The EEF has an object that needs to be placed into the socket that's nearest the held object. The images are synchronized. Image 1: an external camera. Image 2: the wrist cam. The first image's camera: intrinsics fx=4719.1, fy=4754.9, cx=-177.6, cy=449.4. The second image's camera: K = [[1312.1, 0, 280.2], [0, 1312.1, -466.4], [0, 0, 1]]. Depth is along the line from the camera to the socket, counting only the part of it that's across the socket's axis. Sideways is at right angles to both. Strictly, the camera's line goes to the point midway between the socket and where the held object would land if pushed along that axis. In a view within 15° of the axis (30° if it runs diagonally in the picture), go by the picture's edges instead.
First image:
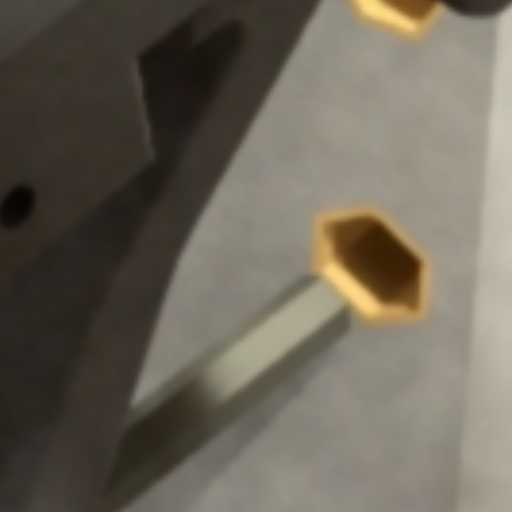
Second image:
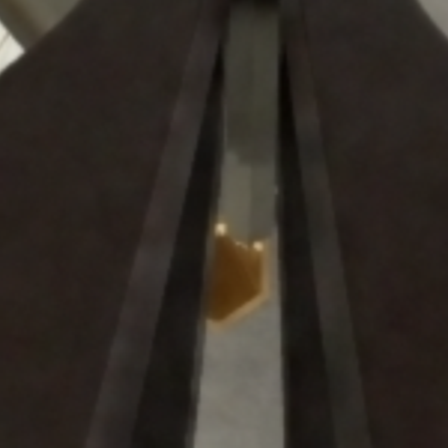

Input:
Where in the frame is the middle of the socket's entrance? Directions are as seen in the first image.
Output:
(371, 266)
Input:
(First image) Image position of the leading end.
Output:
(327, 302)
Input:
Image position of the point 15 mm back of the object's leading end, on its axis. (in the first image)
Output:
(180, 414)
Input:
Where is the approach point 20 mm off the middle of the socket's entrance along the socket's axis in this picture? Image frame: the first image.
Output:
(218, 398)
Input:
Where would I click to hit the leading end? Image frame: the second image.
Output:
(249, 221)
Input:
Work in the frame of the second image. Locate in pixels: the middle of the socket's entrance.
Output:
(218, 271)
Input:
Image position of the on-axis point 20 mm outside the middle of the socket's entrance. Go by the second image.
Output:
(171, 178)
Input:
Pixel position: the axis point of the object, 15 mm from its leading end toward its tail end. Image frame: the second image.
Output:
(254, 118)
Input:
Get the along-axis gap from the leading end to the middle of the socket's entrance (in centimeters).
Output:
0.07
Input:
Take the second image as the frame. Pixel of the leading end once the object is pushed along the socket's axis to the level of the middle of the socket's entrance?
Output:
(250, 224)
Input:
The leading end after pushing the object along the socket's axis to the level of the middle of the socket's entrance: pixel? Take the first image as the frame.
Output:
(332, 297)
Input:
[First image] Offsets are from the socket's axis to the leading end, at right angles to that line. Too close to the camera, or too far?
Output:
Too far.
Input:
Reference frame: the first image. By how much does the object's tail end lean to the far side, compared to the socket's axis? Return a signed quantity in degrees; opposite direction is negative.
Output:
17
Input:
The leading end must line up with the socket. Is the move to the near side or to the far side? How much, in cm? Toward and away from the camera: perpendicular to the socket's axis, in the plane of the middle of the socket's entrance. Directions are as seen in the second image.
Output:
0.22 cm to the near side
